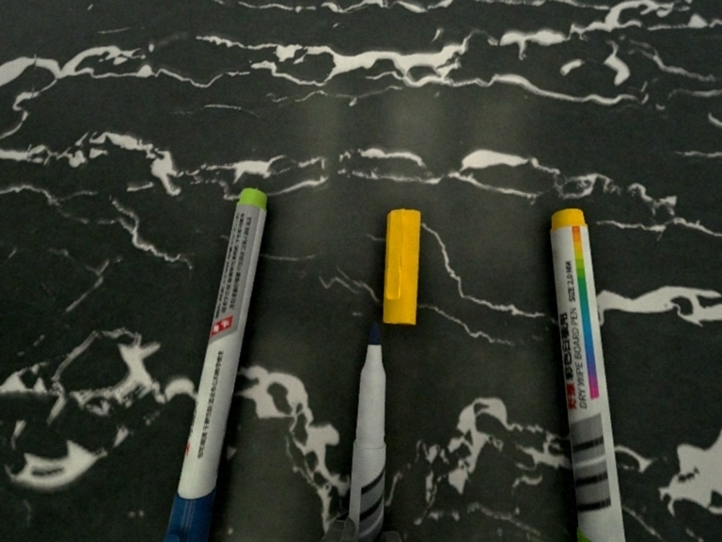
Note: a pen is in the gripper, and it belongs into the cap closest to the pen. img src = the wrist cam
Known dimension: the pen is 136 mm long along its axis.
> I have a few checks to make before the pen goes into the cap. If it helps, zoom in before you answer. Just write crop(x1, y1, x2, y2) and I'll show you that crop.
crop(320, 310, 450, 440)
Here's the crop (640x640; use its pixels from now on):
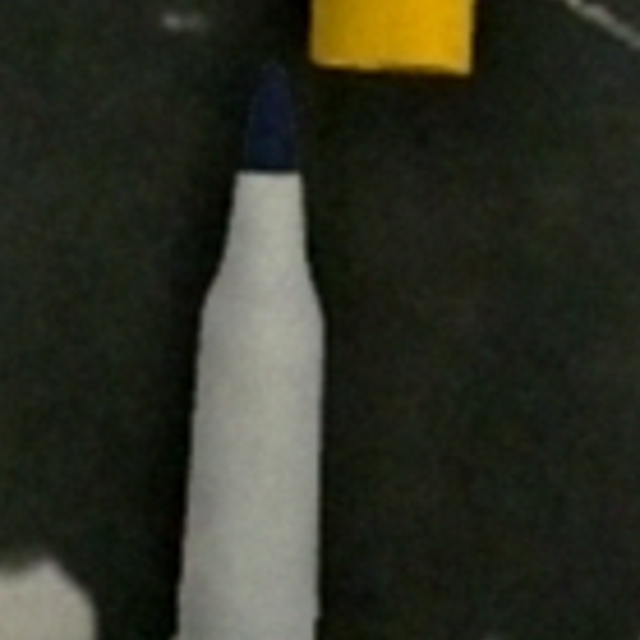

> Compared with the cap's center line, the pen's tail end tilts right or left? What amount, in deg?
right, 1 degree
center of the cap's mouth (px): [389, 66]
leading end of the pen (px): [274, 63]
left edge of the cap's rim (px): [321, 61]
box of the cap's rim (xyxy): [322, 60, 457, 71]
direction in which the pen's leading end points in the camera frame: [0.06, -0.97, 0.22]

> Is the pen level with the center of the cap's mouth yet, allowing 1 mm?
yes
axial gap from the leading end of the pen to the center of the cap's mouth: 0 mm
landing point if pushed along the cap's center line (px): [275, 57]
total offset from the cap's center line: 8 mm
